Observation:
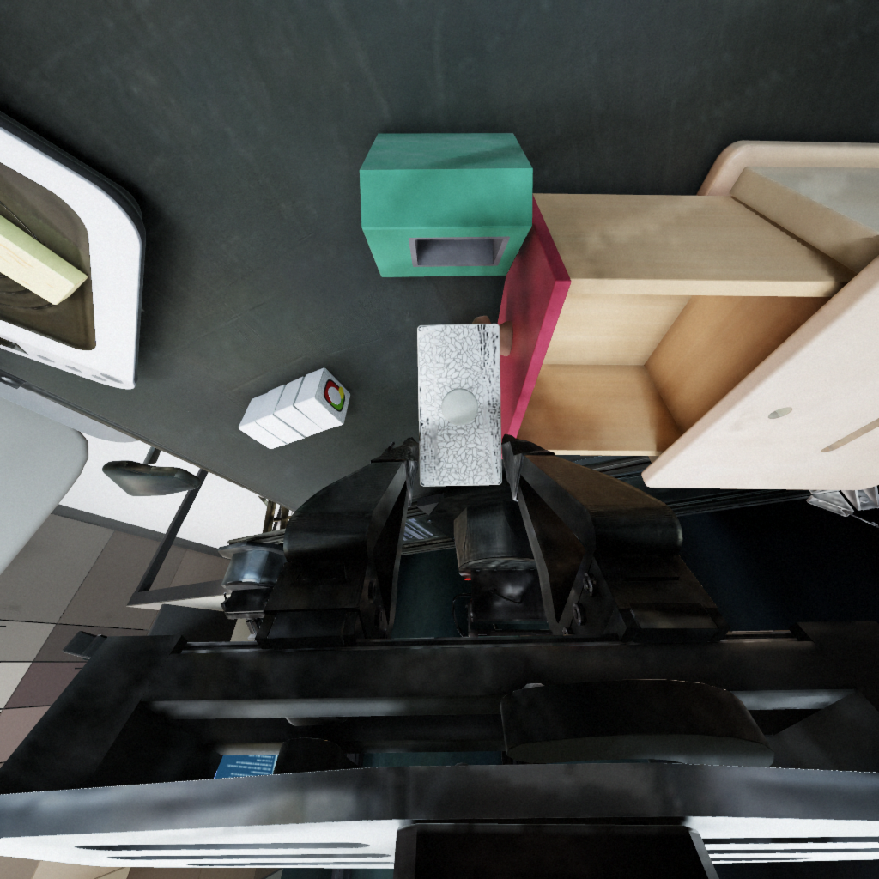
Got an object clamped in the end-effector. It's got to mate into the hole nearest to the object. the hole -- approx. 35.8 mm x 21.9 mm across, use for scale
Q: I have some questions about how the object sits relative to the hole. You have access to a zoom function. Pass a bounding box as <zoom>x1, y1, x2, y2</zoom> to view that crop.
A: <zoom>250, 160, 620, 530</zoom>
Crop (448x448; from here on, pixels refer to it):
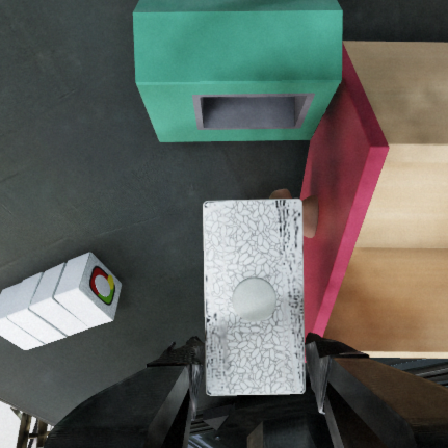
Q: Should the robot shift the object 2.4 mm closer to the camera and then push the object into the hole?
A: Yes. It's already straight, so go ahead.
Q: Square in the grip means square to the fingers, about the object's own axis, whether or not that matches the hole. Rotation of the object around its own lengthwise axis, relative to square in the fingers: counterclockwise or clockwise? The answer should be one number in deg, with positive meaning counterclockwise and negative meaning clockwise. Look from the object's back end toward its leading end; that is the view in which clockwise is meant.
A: 0
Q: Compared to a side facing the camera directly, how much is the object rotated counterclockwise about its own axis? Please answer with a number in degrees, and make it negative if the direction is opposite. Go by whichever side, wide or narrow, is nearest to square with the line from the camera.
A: -3
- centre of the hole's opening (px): (251, 113)
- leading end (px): (251, 206)
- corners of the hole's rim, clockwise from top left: (199, 97), (307, 95), (294, 126), (203, 127)
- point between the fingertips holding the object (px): (253, 343)
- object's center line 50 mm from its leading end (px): (253, 338)
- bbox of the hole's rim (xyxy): [199, 95, 307, 127]
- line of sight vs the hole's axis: 64 deg
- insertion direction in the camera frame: [-0.02, -1.00, -0.09]
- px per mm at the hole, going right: 2.8
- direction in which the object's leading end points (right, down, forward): [-0.02, -1.00, -0.10]
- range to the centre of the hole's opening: 15.9 cm
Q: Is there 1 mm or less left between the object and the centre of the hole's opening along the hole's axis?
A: no
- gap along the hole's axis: 32.3 mm
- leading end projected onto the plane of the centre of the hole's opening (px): (249, 116)
